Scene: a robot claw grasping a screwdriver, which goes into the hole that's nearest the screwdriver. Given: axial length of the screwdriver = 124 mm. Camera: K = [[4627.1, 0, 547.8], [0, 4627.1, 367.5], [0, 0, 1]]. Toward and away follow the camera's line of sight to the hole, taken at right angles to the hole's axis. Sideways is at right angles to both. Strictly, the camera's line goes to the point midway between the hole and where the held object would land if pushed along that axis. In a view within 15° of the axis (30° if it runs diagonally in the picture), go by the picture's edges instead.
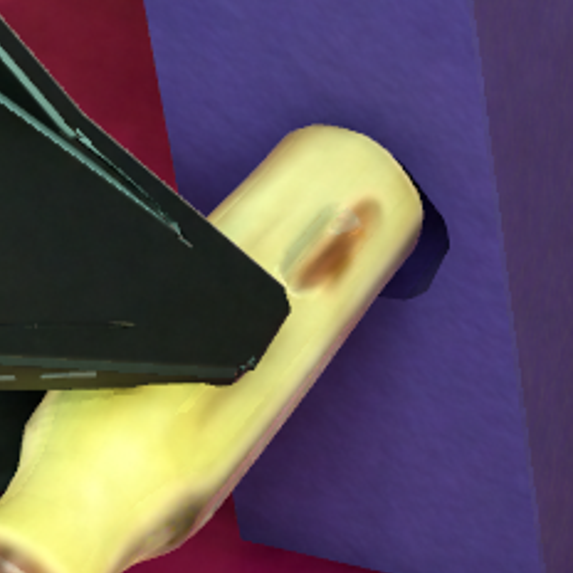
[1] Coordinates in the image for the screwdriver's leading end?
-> [355, 186]
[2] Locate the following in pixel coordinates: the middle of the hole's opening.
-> [357, 219]
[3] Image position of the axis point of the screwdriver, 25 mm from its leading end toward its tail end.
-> [228, 336]
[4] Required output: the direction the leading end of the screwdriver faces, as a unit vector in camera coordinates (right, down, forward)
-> [0.48, -0.62, 0.62]
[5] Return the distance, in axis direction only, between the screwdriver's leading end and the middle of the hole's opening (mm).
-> 1.7
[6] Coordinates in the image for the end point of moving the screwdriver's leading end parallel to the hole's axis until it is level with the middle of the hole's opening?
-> [362, 176]
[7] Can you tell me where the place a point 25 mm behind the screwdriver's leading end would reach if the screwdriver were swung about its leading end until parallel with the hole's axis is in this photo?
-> [243, 331]
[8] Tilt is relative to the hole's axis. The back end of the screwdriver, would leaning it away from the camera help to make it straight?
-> No
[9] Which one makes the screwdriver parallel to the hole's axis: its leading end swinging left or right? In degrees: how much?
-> 2.1° left
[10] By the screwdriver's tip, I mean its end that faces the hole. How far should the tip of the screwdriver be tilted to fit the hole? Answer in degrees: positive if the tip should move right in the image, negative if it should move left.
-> -2.1°
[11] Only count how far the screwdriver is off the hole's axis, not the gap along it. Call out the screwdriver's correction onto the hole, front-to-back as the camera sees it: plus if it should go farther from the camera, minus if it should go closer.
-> +5.4 mm
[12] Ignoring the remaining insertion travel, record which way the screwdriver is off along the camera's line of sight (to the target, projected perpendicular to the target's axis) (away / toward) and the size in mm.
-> Toward, 5.4 mm
